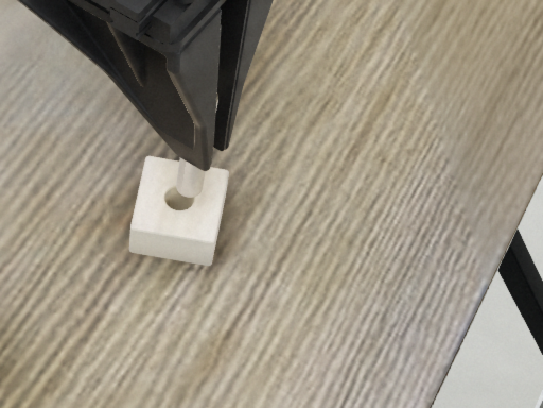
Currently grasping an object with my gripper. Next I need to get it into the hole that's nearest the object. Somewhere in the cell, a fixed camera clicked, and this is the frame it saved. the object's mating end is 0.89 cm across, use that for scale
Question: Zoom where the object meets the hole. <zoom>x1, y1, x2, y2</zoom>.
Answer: <zoom>130, 150, 240, 260</zoom>
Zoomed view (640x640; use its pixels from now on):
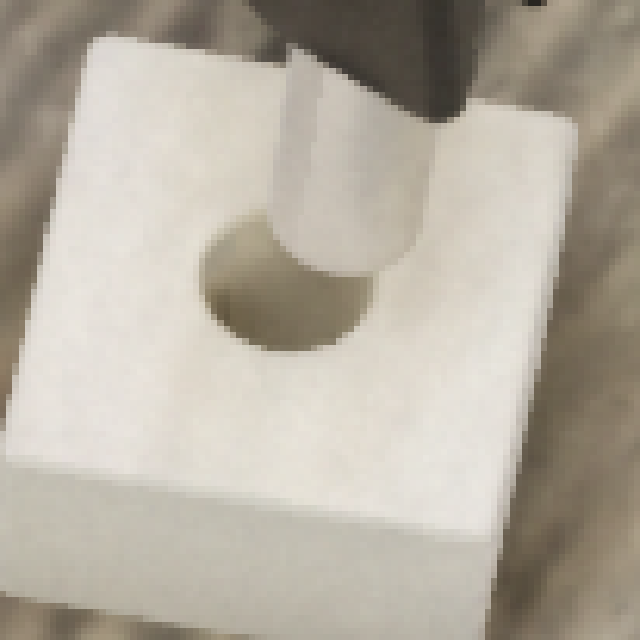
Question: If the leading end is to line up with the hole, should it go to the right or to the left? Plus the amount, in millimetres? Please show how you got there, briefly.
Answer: Leading end at [345, 216], hole at [287, 275]
Gap along the axis ≈ 8.0 mm
Pushed straight in, it lands at [335, 295]
Its miss has a component of 50.3 px to the right
Scale that way ≈ 17.6 px/mm
Offset = 50.3 / 17.6 = 2.9 mm
So: 2.9 mm left
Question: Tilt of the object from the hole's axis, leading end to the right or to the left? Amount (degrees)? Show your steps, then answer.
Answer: Leading end at [345, 216]
10 mm back along its center line: [359, 116]
If it were straight, that would be at [356, 114]
The difference has a component of 2.7 px to the right
At about 18.15 px/mm, that's 2.7 / 18.15 = 0.1 mm
Its top leans asin(0.1 / 10) = 1° that way, so its leading end points to the left
So: 1° left
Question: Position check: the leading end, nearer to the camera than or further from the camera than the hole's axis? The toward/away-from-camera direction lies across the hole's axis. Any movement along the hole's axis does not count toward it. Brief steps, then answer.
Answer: Leading end at [345, 216], hole at [287, 275]
Gap along the axis ≈ 8.0 mm
Pushed straight in, it lands at [335, 295]
Its miss has a component of 14.4 px nearer to the camera
Scale that way ≈ 14.36 px/mm
Offset = 14.4 / 14.36 = 1.0 mm
So: Nearer
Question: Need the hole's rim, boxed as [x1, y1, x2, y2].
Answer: [201, 205, 373, 345]
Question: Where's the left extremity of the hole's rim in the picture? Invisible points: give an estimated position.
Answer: [201, 266]
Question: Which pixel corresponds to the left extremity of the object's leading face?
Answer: [266, 206]
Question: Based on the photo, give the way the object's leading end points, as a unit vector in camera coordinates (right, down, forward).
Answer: [-0.12, 0.55, 0.83]
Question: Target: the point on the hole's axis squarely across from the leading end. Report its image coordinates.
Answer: [296, 196]
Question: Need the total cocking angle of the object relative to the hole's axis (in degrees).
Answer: 1
